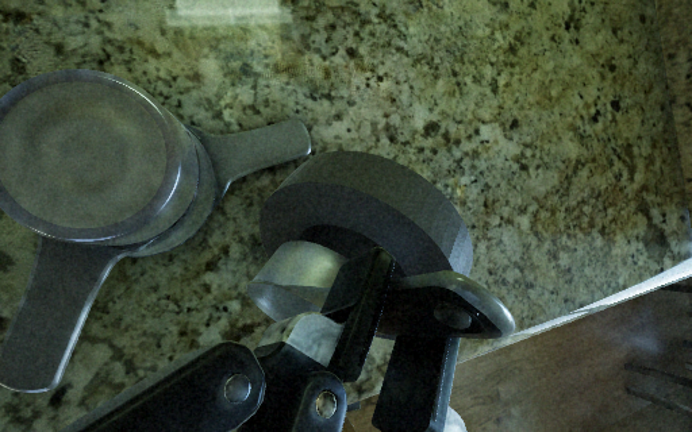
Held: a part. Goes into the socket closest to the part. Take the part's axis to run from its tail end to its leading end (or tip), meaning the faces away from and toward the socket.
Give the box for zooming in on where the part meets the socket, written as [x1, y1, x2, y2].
[180, 130, 470, 420]
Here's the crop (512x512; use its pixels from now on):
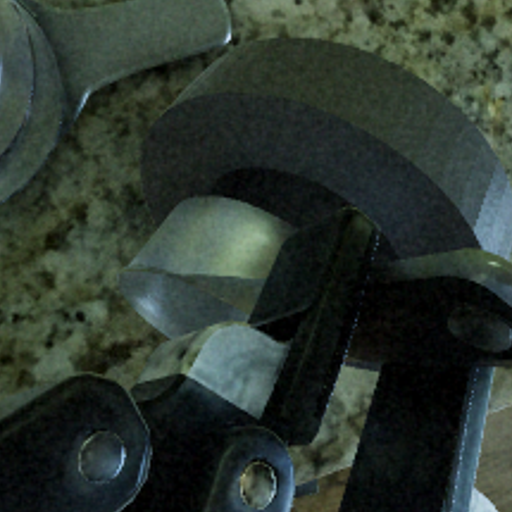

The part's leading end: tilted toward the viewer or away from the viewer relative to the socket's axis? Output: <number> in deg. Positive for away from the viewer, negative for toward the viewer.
-9

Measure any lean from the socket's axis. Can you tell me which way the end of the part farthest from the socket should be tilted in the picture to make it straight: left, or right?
Left

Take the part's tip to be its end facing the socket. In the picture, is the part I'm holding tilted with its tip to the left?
Yes

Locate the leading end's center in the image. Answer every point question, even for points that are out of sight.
[261, 254]

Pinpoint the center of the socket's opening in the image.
[298, 253]

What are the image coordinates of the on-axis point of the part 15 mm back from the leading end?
[236, 300]

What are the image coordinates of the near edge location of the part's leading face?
[284, 216]

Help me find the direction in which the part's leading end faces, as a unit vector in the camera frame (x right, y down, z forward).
[0.42, -0.73, 0.53]

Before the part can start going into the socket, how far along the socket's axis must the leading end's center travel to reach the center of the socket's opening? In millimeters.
6 mm

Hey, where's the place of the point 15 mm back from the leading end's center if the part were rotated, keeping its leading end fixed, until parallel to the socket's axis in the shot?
[235, 295]

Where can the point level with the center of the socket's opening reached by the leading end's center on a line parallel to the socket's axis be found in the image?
[272, 238]
